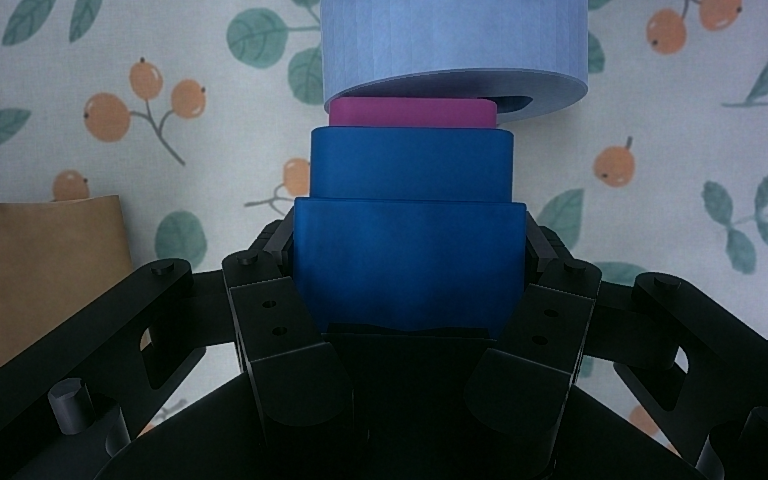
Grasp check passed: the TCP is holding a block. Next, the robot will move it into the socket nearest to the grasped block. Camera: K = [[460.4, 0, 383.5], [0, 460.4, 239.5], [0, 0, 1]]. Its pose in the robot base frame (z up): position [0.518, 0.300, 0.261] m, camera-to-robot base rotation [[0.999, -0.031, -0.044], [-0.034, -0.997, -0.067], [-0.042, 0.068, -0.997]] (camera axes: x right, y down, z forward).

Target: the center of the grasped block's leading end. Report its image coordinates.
[412, 108]

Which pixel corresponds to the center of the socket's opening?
[450, 107]

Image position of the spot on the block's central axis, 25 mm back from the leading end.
[409, 176]

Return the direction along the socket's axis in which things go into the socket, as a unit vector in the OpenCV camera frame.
[-0.03, -1.00, -0.07]

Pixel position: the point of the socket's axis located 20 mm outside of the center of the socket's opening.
[451, 156]

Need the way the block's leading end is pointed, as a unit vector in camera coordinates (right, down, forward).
[0.03, -1.00, 0.00]

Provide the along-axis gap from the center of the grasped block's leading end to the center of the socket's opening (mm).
5

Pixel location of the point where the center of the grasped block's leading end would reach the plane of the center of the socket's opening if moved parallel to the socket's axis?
[411, 94]

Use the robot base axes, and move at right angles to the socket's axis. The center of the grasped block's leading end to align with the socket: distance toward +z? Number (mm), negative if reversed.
-26

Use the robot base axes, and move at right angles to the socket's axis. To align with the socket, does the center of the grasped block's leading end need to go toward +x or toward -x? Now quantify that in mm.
17 mm +x

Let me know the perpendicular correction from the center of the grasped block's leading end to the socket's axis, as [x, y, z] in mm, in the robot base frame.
[16.7, 0.0, -26.0]

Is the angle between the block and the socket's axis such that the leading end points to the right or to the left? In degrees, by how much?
3.4 degrees right

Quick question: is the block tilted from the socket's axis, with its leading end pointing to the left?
no

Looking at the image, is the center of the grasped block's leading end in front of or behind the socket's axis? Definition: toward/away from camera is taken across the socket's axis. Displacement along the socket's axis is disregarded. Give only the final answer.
in front

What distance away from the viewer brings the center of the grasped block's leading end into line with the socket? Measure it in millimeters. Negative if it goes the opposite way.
+27

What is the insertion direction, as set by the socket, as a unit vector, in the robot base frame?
[0.00, 1.00, 0.00]

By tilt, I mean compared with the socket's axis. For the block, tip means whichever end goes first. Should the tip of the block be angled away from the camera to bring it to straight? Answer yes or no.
no

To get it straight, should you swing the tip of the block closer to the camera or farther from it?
closer
